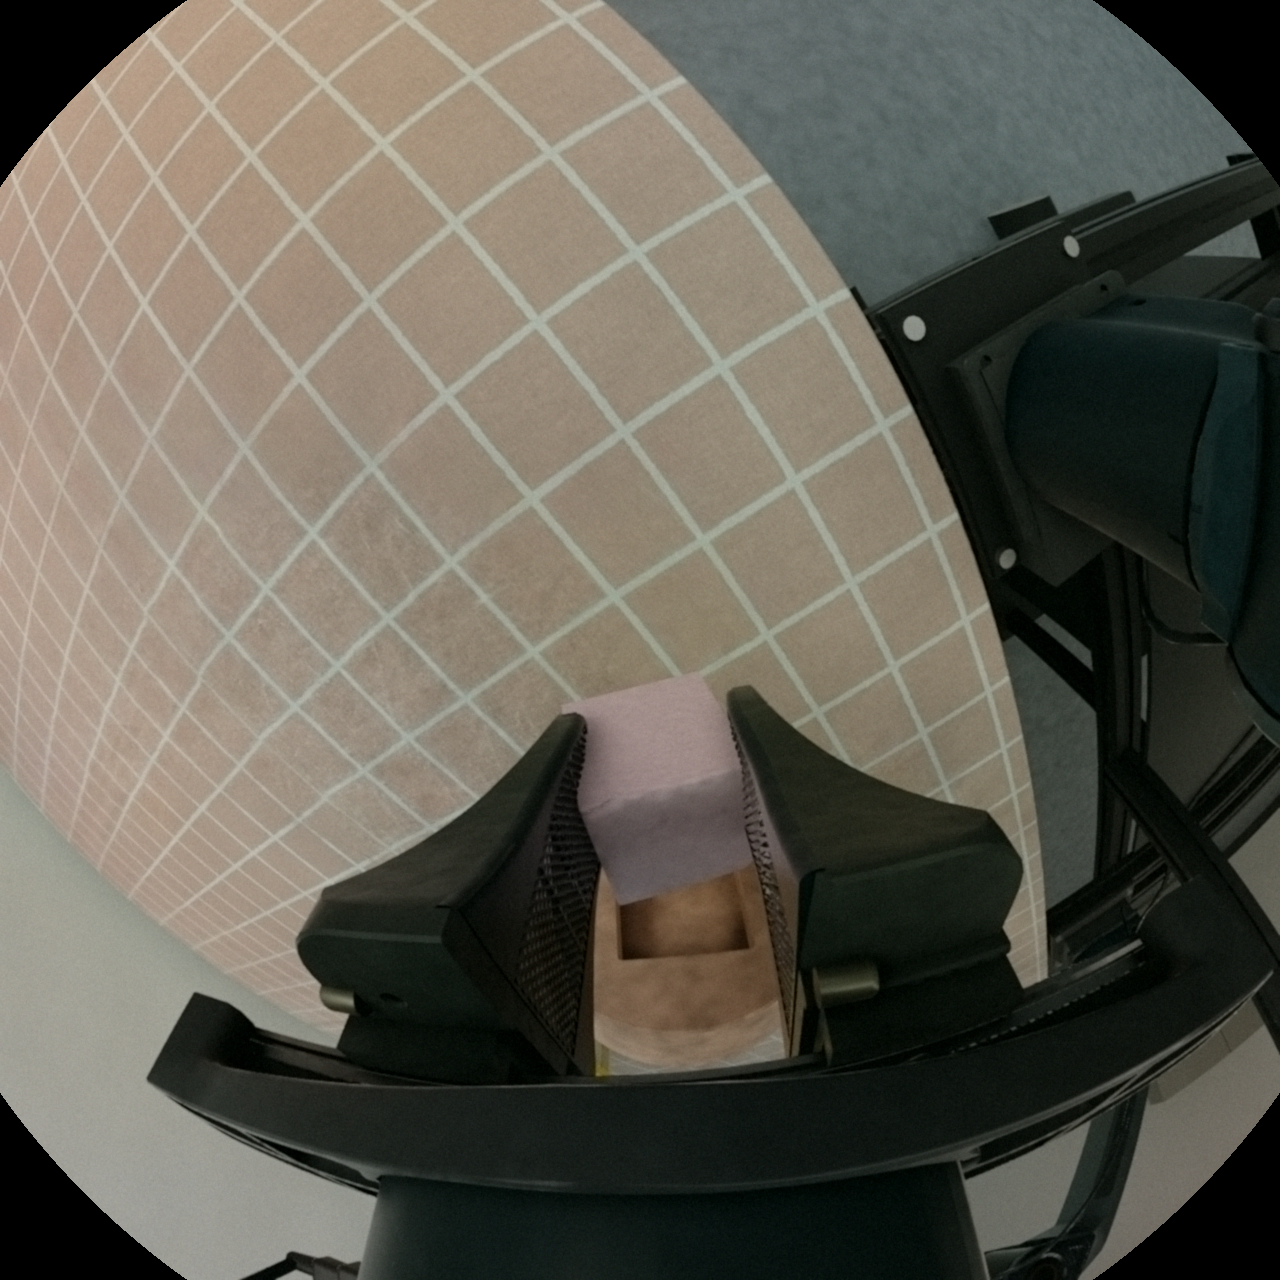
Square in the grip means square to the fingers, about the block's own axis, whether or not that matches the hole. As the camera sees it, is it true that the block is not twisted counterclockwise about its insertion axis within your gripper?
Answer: No
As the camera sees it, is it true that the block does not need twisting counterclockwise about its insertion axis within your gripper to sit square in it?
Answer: Yes
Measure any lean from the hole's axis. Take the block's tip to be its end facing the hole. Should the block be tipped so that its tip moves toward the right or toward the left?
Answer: Its tip should move toward the left.
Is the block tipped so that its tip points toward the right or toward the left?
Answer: Its tip points toward the right.
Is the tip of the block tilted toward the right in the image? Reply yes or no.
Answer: yes
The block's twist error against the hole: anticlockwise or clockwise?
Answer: The twist error is anticlockwise.
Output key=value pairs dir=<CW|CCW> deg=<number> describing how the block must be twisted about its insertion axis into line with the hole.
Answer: dir=CW deg=10
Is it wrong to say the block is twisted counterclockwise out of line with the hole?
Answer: No
